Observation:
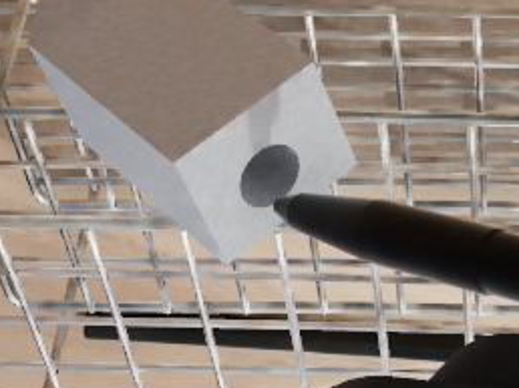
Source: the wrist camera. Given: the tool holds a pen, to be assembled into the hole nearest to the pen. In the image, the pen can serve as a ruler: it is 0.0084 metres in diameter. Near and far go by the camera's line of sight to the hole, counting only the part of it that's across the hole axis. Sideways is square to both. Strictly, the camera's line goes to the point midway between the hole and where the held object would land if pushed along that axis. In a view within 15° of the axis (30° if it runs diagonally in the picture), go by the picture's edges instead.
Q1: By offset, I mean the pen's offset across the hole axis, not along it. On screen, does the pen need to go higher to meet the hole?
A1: Yes

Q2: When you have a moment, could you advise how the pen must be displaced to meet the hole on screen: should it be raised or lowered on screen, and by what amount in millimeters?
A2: Raised, 2.5 mm

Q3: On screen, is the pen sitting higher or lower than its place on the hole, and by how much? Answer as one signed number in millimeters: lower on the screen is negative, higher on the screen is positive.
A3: -2.5 mm

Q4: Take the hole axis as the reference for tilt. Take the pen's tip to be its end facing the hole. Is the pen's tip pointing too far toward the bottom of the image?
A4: Yes

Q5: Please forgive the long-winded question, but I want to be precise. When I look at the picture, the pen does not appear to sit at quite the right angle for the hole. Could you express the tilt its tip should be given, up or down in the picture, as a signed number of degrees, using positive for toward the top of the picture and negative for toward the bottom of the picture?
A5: +15°
